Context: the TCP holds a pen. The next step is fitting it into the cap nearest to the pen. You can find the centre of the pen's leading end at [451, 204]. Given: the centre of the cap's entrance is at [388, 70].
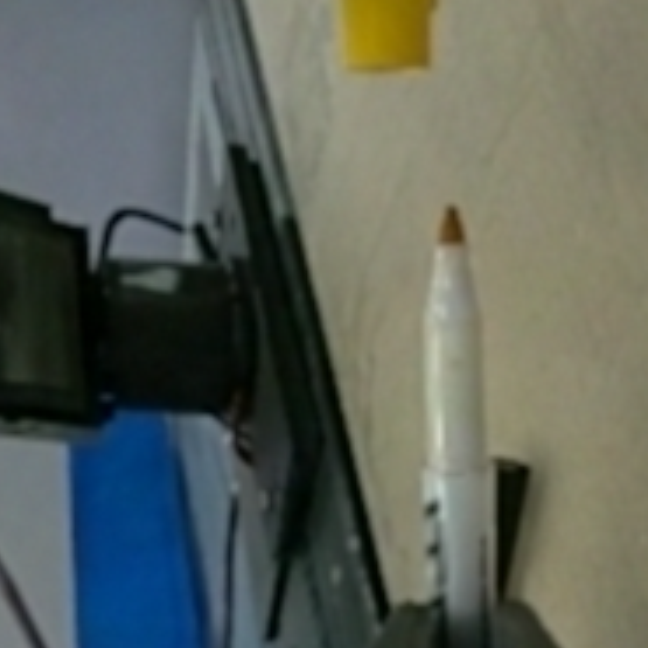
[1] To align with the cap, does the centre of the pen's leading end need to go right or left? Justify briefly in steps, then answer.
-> Leading end at [451, 204], cap at [388, 70]
Gap along the axis ≈ 14.8 mm
Pushed straight in, it lands at [449, 67]
Its miss has a component of 60.9 px right
Scale that way ≈ 8.33 px/mm
Offset = 60.9 / 8.33 = 7.3 mm
Final answer: Left

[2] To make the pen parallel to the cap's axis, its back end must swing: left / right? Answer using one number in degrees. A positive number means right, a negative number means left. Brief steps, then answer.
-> Leading end at [451, 204]
50 mm back along its center line: [460, 565]
If it were straight, that would be at [455, 571]
The difference has a component of 4.9 px right
At about 6.71 px/mm, that's 4.9 / 6.71 = 0.7 mm
Its back end leans asin(0.7 / 50) = 1° that way, so its leading end points left
Final answer: -1

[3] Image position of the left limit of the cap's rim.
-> [350, 70]

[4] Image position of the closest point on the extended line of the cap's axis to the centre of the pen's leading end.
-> [393, 200]
